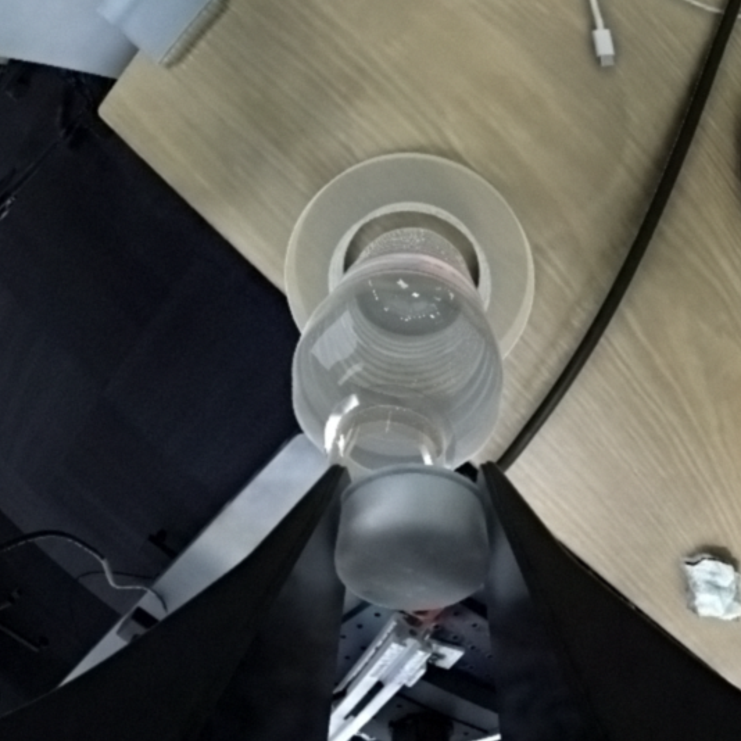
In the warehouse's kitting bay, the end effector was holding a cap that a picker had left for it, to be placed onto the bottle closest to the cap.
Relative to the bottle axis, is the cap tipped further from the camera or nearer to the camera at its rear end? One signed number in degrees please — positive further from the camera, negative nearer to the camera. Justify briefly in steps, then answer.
If it were straight, the cap would be seen about 40° from end-on
It's seen about 47° from end-on
Its rear end leans 47 - 40 = 7° further from the camera, so its leading end points nearer to the camera
Final answer: 7

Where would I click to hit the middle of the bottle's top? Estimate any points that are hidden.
(385, 474)

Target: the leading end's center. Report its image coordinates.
(413, 520)

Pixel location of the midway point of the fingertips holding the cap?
(408, 475)

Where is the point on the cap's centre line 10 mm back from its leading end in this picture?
(412, 562)

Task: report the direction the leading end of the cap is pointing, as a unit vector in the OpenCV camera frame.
[0.03, -0.45, 0.89]

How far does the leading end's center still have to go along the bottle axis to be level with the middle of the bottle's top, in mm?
14.8 mm

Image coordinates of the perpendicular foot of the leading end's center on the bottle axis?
(379, 518)

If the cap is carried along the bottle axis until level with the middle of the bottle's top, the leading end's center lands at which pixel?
(415, 475)

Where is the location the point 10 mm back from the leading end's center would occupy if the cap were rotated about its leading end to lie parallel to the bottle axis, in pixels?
(411, 557)

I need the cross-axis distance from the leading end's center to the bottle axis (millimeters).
6.2
